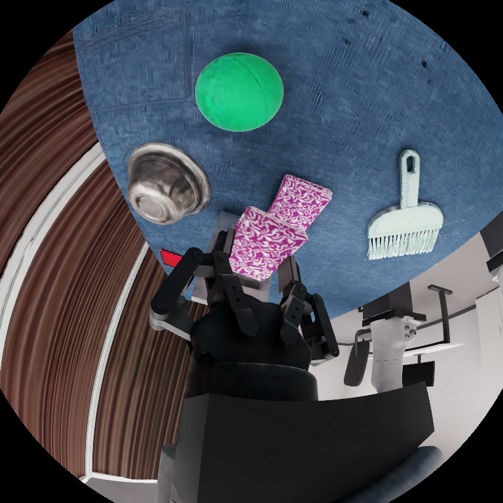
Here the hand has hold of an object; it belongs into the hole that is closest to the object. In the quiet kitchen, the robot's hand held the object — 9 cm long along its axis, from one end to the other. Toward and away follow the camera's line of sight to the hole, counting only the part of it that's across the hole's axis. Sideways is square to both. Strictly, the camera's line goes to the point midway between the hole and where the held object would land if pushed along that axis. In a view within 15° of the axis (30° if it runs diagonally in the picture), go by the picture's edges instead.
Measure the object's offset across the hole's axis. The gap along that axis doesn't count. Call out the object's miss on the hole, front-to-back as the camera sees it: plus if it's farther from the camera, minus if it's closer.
+4.9 mm

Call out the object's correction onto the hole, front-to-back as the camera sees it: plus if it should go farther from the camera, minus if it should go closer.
-4.9 mm

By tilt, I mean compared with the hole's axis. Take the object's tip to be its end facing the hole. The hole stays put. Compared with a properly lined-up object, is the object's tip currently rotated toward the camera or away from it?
The tip is rotated 12° toward the camera.

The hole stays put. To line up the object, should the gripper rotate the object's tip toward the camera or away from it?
Rotate the tip 12° away from the camera.

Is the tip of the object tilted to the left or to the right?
The tip is tilted to the left.
